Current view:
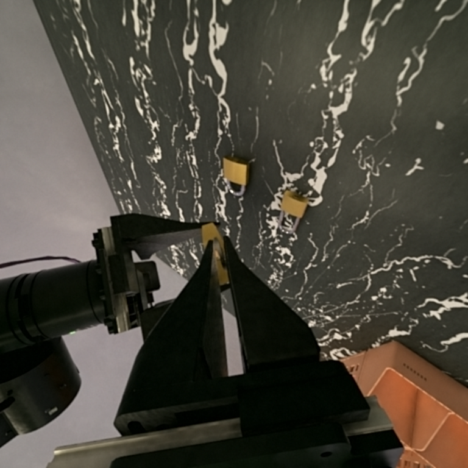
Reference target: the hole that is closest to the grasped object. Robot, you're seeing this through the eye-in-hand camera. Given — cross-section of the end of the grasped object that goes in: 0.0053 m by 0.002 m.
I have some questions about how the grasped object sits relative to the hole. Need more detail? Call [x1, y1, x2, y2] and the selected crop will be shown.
[170, 220, 270, 320]
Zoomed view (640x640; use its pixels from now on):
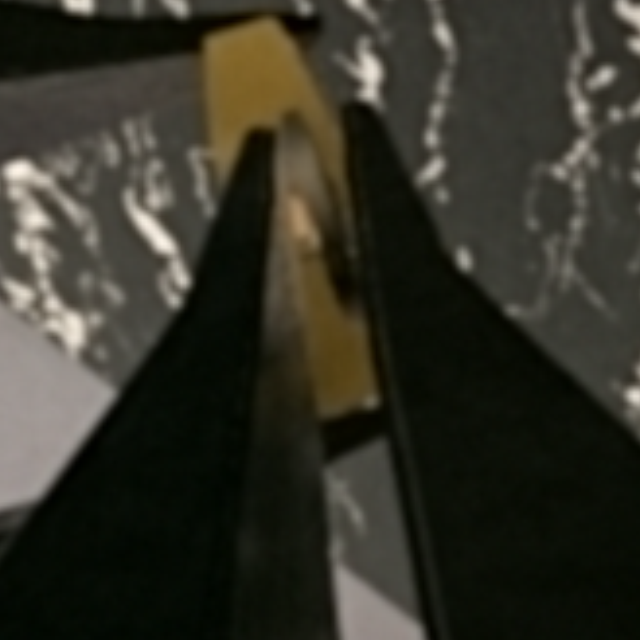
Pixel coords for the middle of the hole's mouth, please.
(293, 211)
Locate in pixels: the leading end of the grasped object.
(345, 240)
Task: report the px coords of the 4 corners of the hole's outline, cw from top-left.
(276, 189), (295, 182), (310, 232), (291, 239)
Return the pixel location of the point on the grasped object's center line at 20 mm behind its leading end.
(334, 229)
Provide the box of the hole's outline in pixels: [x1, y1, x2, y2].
[276, 182, 310, 239]
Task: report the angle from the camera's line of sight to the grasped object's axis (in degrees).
4.3
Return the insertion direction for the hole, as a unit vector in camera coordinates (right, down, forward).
[0.08, 0.19, 0.98]
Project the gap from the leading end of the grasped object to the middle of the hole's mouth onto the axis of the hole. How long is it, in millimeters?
Hard to tell when looking along the axis: roughly 8 to 25 mm. A side view would settle it.
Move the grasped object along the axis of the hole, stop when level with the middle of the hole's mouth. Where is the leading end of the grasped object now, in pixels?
(356, 248)
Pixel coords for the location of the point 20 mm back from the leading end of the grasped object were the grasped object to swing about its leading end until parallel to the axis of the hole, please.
(319, 221)
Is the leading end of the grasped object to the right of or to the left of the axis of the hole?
Right
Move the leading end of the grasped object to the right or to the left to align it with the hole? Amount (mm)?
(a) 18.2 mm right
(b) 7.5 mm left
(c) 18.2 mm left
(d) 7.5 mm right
b
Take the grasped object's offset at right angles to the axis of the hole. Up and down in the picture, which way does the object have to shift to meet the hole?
Up
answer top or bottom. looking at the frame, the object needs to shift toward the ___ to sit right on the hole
top
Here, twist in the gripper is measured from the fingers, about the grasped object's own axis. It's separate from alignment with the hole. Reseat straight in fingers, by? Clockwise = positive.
+11.5°
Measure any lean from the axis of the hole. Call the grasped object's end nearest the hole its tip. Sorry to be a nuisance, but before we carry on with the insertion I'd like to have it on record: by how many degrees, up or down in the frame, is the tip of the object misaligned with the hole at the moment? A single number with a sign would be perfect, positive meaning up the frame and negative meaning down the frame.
+2.0°
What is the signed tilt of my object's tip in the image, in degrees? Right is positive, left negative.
-4.0°
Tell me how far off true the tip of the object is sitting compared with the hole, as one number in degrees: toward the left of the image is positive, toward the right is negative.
4.0°
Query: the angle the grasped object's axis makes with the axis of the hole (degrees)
4.5
